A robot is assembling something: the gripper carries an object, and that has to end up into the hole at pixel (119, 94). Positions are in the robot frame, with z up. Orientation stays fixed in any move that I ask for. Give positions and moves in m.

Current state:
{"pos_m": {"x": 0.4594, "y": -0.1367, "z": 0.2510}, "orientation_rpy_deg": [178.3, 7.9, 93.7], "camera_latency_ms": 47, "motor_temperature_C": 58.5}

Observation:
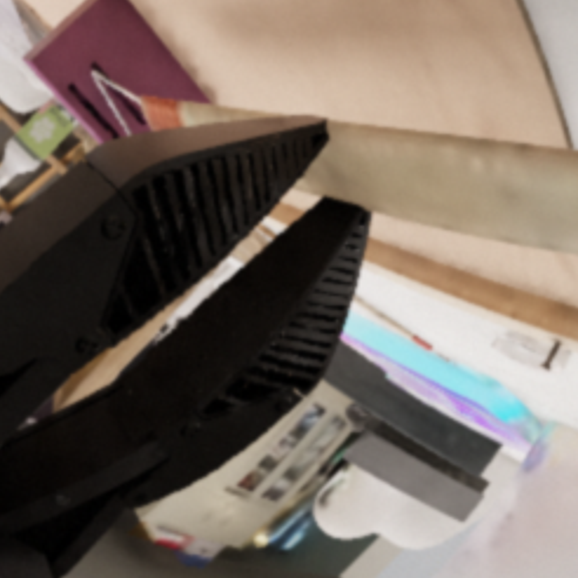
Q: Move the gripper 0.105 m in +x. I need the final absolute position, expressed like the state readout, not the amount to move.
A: {"x": 0.5644, "y": -0.1367, "z": 0.2510}
